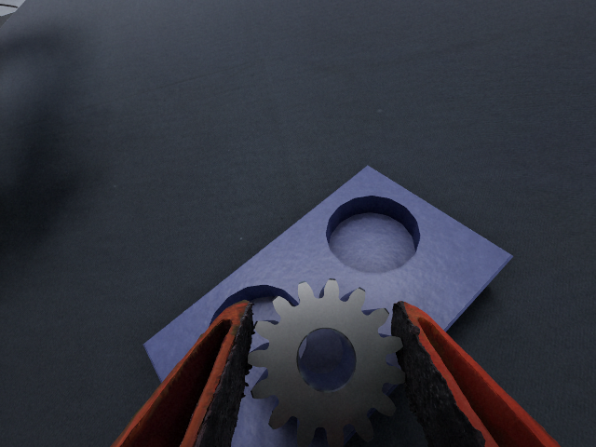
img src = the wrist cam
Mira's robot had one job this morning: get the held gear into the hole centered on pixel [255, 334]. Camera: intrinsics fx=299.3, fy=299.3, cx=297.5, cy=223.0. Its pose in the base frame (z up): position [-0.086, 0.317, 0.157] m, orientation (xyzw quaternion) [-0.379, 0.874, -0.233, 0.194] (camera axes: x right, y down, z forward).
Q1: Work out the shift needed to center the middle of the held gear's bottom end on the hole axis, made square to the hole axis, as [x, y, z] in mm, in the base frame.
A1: [26.2, 15.3, 0.0]
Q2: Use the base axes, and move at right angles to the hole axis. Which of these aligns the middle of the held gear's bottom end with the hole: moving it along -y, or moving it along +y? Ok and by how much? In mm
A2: 15 mm +y
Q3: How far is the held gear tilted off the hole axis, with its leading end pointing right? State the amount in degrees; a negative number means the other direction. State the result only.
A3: -8.3
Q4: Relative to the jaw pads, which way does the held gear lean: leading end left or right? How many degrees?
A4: 0.8° left
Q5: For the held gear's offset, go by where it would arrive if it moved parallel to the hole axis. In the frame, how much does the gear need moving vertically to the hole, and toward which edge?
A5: 10 mm, toward the top edge
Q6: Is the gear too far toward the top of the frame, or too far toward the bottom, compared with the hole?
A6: Too far toward the bottom
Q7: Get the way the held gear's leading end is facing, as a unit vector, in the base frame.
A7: [0.31, -0.08, -0.95]
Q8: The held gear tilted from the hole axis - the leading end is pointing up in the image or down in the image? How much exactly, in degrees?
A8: 16.8° up
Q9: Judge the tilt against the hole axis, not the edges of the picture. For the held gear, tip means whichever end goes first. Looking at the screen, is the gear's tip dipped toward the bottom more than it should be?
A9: No
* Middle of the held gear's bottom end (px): (320, 349)
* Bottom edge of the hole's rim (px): (250, 394)
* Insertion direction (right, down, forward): [0.16, 0.56, 0.82]
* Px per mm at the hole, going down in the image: 2.5
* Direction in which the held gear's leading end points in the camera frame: [0.01, 0.30, 0.95]
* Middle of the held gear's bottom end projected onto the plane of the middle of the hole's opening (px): (324, 358)
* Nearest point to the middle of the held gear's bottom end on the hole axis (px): (243, 323)
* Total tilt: 18.9°
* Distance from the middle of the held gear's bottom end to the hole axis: 30 mm
